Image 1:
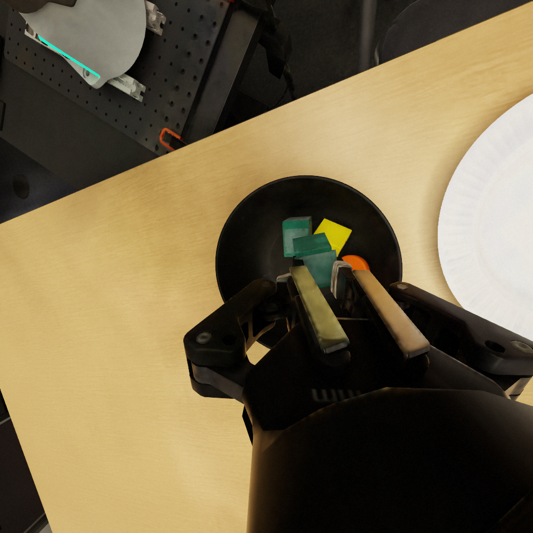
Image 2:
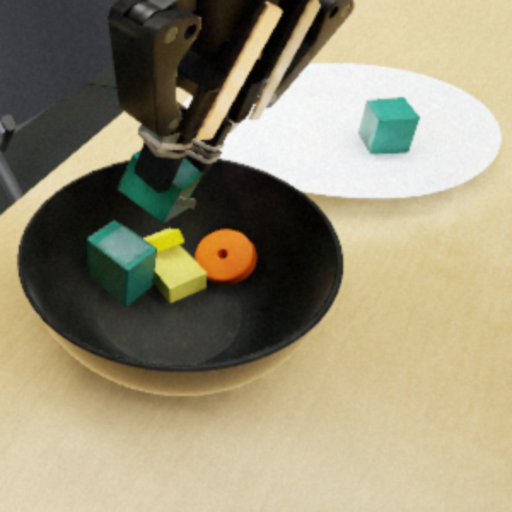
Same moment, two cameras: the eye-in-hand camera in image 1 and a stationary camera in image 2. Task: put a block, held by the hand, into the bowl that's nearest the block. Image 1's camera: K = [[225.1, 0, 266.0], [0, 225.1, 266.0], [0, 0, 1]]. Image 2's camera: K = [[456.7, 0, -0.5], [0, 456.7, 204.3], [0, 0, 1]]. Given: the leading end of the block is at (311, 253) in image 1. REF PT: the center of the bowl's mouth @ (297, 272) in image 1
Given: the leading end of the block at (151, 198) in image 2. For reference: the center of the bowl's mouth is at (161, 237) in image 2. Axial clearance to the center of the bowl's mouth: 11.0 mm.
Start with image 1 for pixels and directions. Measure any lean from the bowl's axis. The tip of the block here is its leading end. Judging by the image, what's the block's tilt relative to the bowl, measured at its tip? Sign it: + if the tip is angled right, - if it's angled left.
-14°

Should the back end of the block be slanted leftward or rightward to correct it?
It should be slanted leftward.

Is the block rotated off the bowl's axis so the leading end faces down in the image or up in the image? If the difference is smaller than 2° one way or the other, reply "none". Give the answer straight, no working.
Up

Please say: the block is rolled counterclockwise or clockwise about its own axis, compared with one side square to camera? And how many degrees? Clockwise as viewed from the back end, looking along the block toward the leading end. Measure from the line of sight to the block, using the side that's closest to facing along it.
Clockwise, 6°

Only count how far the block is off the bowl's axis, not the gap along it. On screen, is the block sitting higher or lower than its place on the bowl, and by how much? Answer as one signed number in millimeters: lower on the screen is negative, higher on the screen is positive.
+19.6 mm

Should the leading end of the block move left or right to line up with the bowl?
Left

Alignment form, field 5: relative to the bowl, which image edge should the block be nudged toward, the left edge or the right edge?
Left edge
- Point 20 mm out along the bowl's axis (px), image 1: (293, 277)
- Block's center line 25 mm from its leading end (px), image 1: (315, 268)
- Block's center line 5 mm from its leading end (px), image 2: (154, 192)
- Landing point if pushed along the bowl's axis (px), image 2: (152, 211)
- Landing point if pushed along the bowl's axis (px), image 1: (312, 252)
